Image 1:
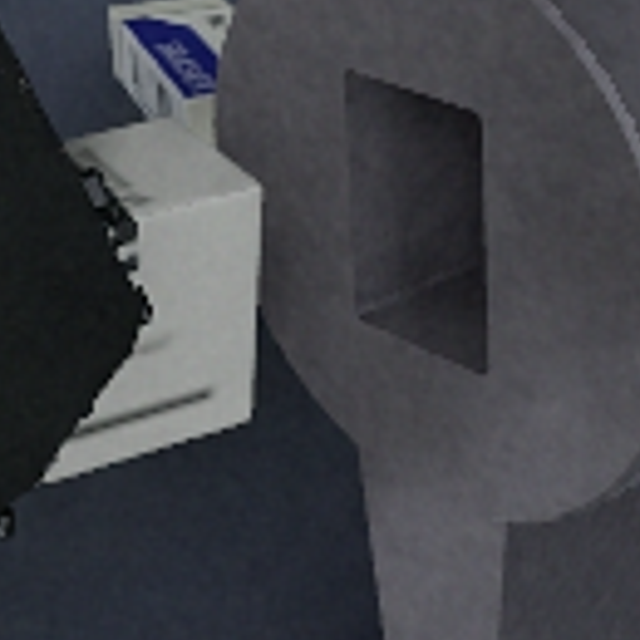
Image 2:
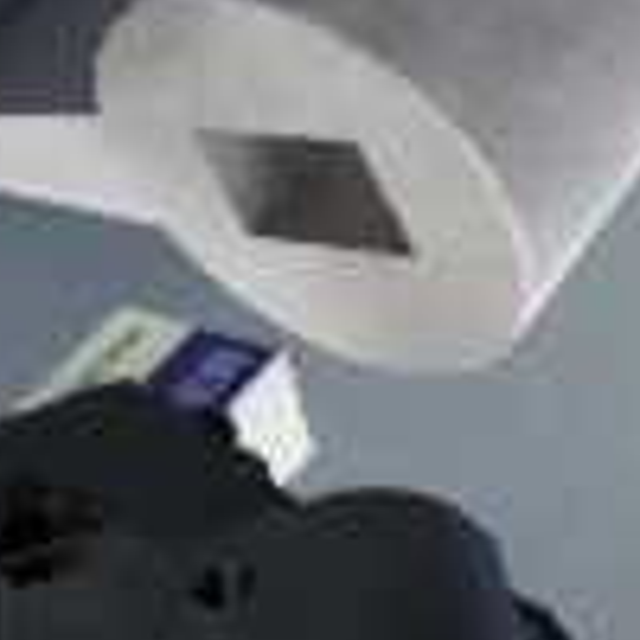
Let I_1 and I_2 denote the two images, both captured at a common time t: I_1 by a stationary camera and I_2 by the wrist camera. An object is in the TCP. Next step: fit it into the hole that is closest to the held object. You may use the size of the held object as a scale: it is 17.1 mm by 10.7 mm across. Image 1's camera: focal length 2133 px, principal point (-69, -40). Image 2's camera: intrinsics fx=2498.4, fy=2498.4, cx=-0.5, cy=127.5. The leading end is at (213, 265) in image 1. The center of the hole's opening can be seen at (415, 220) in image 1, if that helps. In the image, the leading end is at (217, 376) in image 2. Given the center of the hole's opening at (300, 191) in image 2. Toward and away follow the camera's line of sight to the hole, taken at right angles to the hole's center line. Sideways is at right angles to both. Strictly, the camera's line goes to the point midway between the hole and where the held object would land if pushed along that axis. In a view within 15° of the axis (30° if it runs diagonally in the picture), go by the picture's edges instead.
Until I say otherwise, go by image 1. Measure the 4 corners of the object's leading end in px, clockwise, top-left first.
(173, 111), (266, 183), (254, 422), (166, 339)
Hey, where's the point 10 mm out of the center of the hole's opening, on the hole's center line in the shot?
(307, 264)
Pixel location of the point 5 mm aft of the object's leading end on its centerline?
(145, 284)
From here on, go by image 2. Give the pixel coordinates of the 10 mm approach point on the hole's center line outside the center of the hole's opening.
(236, 270)
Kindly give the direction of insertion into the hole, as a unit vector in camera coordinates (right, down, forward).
[0.60, -0.65, 0.47]
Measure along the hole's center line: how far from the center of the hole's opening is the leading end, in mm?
20 mm
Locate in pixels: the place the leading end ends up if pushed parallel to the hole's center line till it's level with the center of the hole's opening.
(345, 215)
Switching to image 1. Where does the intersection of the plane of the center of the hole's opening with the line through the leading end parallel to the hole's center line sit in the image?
(437, 177)
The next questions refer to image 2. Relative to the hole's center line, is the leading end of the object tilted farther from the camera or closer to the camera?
Farther
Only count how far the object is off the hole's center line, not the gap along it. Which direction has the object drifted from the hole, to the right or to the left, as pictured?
It has drifted to the right.
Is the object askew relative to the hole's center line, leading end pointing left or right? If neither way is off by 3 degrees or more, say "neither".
Right
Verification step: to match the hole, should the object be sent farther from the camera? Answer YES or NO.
YES
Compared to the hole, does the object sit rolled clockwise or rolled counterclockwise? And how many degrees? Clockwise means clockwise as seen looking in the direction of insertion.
7.9 degrees clockwise
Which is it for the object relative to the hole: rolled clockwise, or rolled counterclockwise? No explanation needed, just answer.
Clockwise
